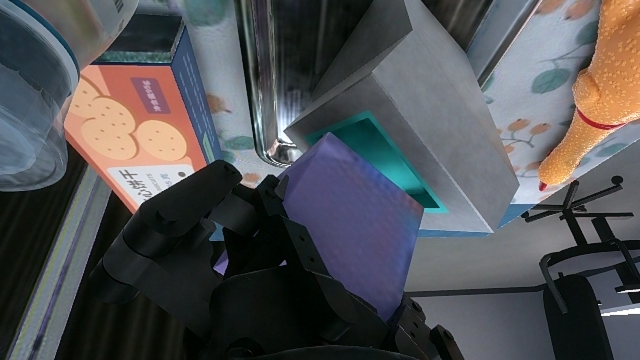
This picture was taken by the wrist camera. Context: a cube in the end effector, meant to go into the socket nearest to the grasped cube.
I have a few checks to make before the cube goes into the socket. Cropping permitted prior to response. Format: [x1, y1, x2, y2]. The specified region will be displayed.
[260, 30, 520, 290]
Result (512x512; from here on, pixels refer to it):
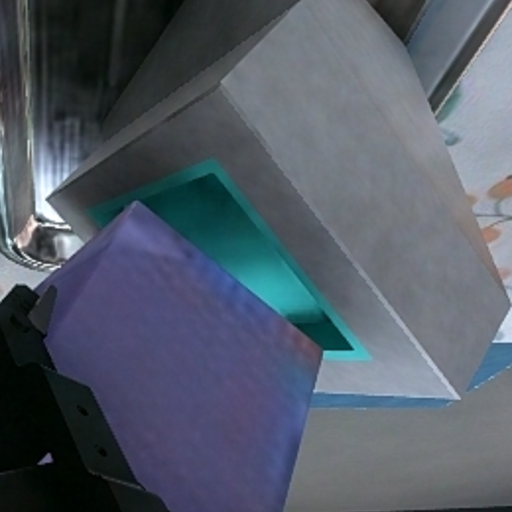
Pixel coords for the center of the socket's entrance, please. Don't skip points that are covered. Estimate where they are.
(212, 276)
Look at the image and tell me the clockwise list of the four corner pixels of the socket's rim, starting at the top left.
(96, 216), (206, 162), (355, 350), (217, 354)
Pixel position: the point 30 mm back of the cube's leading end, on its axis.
(124, 395)
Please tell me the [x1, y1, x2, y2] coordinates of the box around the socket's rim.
[96, 162, 355, 354]
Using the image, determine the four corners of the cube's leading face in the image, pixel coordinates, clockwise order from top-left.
(126, 188), (326, 349), (185, 413), (25, 295)
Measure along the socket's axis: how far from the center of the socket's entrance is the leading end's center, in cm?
2.57 cm
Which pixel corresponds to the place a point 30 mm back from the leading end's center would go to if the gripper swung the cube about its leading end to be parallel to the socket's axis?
(100, 391)
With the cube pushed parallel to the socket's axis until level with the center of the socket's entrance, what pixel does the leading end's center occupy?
(207, 264)
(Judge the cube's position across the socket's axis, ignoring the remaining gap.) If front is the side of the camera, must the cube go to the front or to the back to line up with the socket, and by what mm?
To the back, 3.7 mm.
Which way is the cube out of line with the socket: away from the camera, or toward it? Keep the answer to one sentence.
It is out of line toward the camera.
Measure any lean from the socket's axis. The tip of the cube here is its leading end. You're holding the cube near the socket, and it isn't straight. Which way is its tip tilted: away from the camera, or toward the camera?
away
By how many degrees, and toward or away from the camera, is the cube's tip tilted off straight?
14 degrees, away from the camera.
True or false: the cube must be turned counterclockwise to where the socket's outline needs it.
False
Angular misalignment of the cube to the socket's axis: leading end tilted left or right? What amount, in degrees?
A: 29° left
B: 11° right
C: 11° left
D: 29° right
C
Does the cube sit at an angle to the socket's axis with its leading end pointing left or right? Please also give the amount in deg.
Left, 11°
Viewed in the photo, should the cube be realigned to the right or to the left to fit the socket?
Right
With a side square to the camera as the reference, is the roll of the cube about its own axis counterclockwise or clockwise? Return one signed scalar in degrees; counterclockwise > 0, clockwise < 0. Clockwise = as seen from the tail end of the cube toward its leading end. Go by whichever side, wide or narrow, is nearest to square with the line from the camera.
-19
